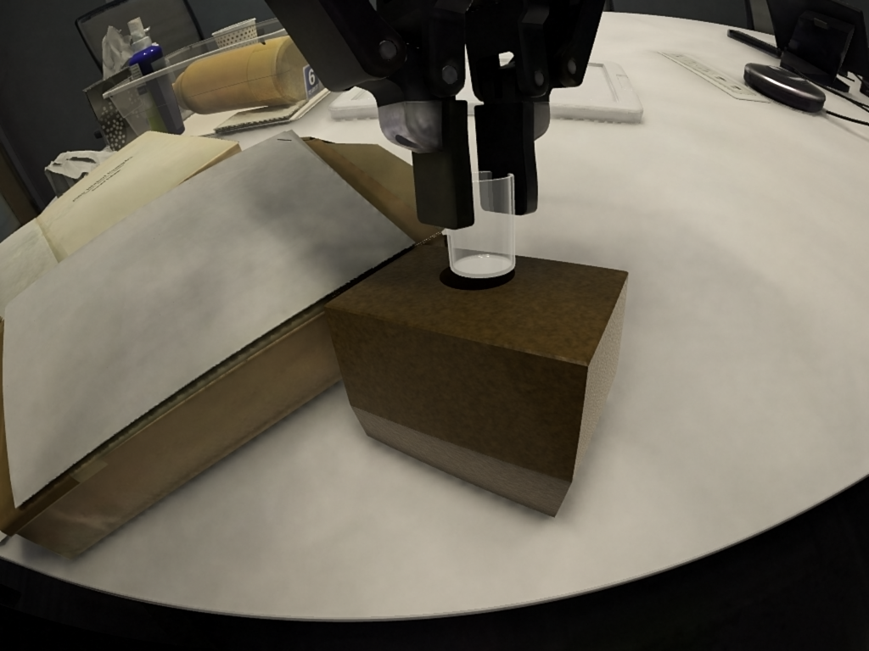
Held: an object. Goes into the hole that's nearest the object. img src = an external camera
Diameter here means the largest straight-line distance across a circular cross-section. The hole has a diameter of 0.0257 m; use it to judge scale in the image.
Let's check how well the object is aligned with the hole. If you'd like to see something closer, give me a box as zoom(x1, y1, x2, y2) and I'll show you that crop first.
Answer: zoom(340, 150, 550, 360)
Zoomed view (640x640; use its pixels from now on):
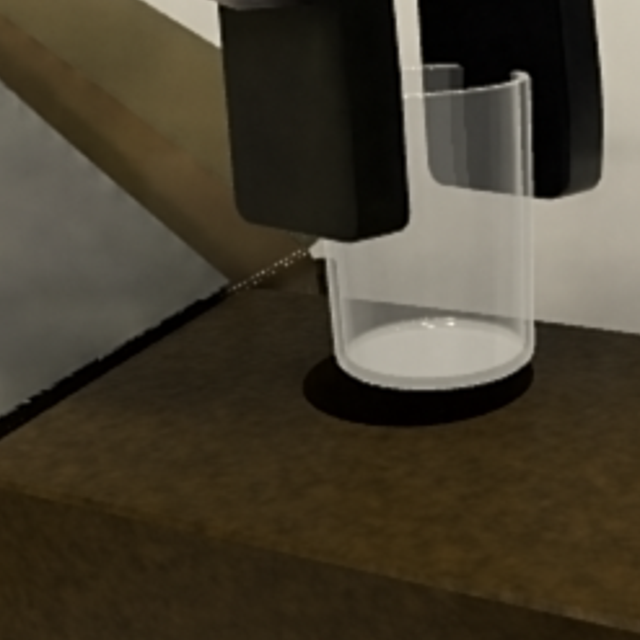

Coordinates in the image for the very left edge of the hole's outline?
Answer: [302, 384]

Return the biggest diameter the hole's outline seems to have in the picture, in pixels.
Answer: 231

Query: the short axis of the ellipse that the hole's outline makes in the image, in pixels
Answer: 92

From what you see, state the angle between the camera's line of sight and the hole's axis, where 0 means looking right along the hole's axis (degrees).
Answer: 67

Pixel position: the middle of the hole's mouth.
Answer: [417, 376]

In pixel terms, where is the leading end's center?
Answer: [435, 357]

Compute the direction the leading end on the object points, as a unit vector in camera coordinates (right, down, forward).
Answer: [0.09, 0.89, 0.45]

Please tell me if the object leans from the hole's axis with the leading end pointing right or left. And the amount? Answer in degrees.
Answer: 1° left

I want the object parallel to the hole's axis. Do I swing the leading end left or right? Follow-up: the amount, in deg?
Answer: 1° right

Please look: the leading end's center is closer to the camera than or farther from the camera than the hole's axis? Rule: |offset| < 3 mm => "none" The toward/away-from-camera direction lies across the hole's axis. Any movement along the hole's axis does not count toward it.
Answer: none

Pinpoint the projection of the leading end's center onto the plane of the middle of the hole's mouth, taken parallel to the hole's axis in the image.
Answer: [436, 370]

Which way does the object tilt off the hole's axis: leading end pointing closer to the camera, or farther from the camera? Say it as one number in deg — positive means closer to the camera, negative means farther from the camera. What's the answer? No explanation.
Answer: 3
